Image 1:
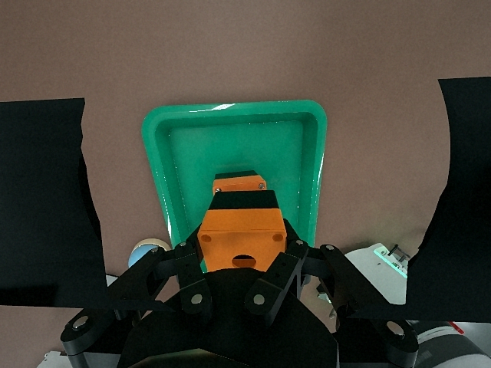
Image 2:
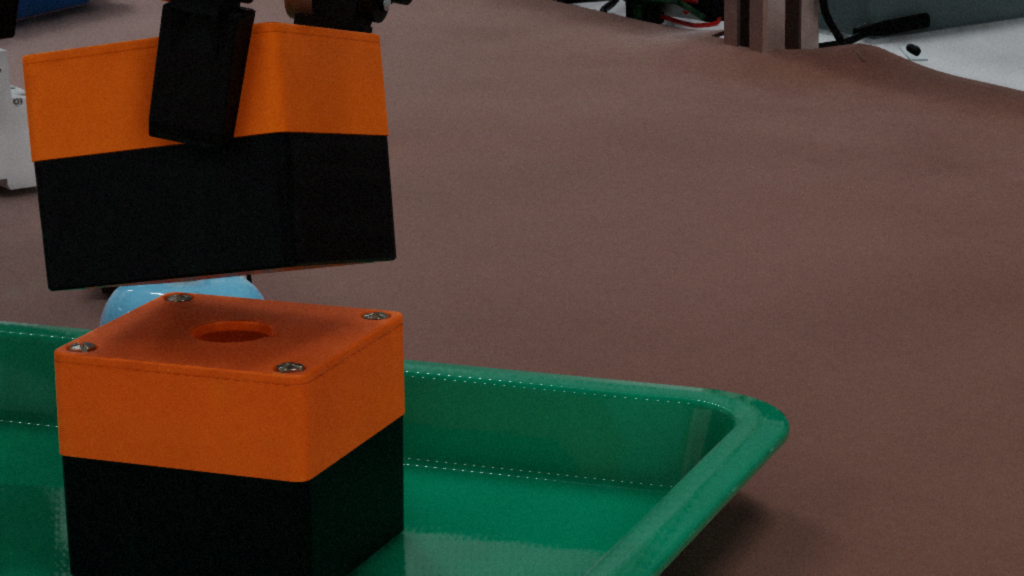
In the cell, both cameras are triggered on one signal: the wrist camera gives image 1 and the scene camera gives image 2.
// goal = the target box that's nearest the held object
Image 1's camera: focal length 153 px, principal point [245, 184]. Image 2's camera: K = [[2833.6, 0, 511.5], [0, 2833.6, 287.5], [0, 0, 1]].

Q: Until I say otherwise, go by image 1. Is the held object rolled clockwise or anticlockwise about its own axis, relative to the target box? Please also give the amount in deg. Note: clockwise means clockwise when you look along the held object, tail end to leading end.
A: 0°

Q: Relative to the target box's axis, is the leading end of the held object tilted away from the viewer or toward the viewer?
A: toward

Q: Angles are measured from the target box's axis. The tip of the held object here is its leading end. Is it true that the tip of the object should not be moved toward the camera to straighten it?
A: Yes

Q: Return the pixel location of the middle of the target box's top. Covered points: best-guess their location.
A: [242, 210]

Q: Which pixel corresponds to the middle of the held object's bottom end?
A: [246, 215]

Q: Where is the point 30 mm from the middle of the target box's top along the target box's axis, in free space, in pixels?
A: [245, 221]

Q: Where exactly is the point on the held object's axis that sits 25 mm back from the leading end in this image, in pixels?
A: [245, 230]

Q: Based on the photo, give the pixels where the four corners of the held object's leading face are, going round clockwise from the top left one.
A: [214, 191], [274, 189], [272, 236], [222, 236]

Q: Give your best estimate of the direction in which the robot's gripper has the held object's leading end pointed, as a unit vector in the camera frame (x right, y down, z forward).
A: [0.04, -0.49, 0.87]

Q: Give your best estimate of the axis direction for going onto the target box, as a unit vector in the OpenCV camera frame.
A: [-0.16, -0.32, 0.93]

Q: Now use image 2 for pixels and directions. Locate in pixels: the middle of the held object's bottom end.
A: [226, 275]

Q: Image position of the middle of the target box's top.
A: [231, 331]

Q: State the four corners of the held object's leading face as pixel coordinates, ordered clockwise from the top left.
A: [43, 291], [293, 266], [400, 259], [166, 283]

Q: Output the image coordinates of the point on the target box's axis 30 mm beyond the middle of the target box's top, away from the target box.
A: [227, 227]

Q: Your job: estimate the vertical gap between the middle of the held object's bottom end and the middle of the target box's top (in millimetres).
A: 17.0

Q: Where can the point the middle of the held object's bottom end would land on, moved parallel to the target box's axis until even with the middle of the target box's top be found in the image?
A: [228, 333]

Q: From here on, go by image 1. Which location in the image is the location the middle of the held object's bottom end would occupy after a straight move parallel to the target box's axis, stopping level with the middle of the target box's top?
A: [244, 209]

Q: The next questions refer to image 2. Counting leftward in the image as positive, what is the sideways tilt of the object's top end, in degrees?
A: 3°
